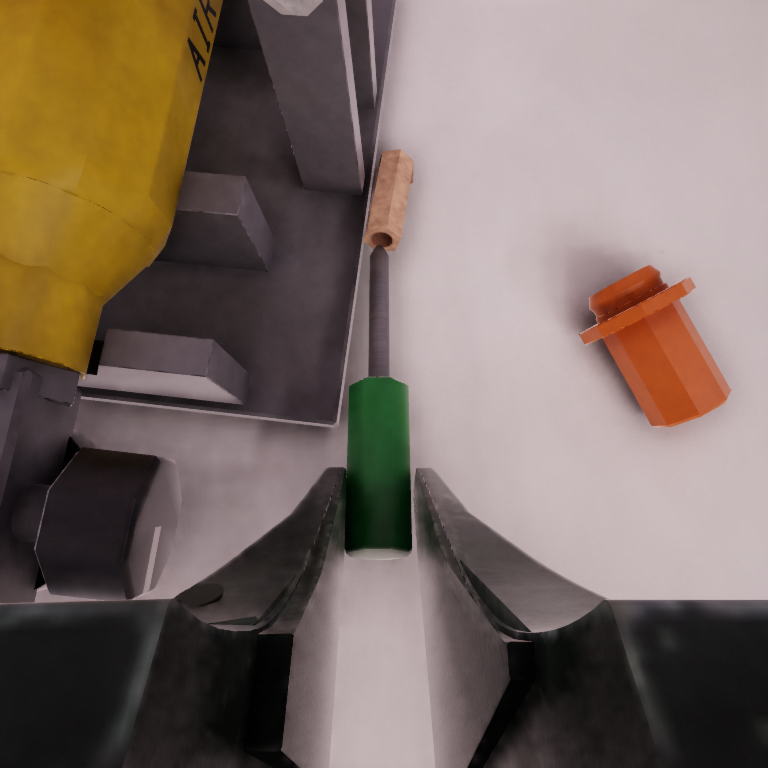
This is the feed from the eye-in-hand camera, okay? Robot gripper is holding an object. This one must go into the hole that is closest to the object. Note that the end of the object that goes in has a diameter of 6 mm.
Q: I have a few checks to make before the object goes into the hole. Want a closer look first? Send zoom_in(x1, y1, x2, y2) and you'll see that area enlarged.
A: zoom_in(270, 220, 410, 360)
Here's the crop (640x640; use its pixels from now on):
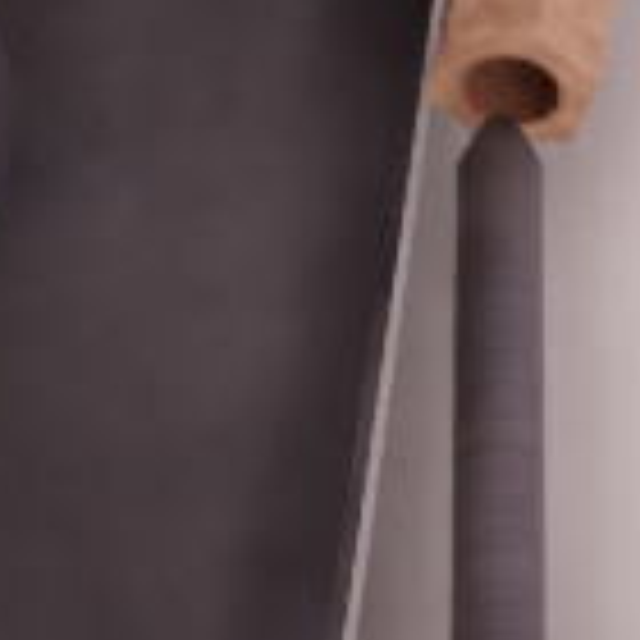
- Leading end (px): [500, 124]
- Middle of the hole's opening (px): [511, 90]
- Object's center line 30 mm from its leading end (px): [499, 495]
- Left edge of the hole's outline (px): [463, 81]
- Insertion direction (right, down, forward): [0.14, -0.88, 0.45]
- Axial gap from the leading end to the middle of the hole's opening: 1.3 mm
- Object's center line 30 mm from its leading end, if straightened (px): [433, 490]
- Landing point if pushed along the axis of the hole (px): [503, 109]
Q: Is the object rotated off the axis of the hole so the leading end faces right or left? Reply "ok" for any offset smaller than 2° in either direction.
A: Left
